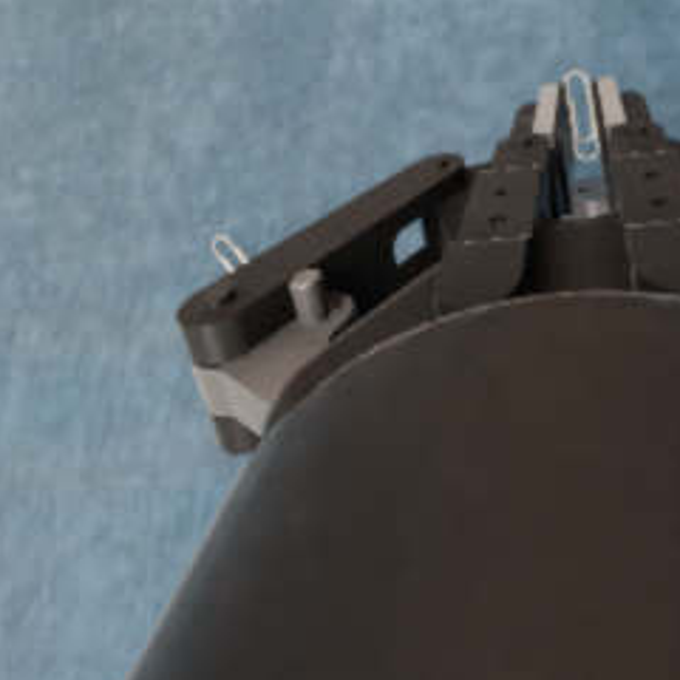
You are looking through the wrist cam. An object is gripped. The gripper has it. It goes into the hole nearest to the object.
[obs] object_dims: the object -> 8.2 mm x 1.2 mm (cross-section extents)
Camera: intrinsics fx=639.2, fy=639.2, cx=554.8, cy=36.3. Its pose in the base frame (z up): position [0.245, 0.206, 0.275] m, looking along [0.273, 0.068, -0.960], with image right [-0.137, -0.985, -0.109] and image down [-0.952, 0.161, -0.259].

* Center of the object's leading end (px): (588, 160)
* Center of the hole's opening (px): (593, 188)
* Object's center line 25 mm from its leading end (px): (578, 82)
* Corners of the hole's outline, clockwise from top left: (577, 189), (608, 184), (609, 187), (577, 192)
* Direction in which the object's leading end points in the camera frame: [0.13, 0.95, 0.28]
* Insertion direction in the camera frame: [0.17, 0.97, 0.18]
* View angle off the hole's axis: 66.2°
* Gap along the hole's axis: 8.1 mm
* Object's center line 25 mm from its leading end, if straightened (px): (574, 79)
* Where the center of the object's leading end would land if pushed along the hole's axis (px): (592, 185)

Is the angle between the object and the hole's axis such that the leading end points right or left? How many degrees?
Left, 2.0°

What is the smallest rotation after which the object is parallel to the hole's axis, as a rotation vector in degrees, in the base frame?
[-1, 6, 2]

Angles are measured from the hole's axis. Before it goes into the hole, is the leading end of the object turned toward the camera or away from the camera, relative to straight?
away

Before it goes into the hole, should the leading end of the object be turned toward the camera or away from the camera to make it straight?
toward

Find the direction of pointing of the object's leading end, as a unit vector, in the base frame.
[-0.84, 0.04, -0.53]

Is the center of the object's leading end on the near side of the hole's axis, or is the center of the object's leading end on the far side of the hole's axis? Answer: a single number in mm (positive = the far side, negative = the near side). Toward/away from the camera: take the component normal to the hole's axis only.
2.3

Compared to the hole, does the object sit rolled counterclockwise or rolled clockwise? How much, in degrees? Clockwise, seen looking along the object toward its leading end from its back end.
Hard to tell from this view: somewhere between 33.0° clockwise and 15.0° counterclockwise. A closer look or another angle would help.

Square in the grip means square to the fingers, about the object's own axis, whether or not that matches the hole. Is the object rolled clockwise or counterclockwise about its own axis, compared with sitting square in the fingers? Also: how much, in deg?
Can't tell exactly from this view: somewhere between 42.0° clockwise and 6.0° counterclockwise. I'd look again from closer, or from another side.

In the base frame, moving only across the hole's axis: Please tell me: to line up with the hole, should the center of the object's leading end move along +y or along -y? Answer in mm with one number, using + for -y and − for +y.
0.0
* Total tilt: 6.7°
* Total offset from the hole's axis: 2.3 mm
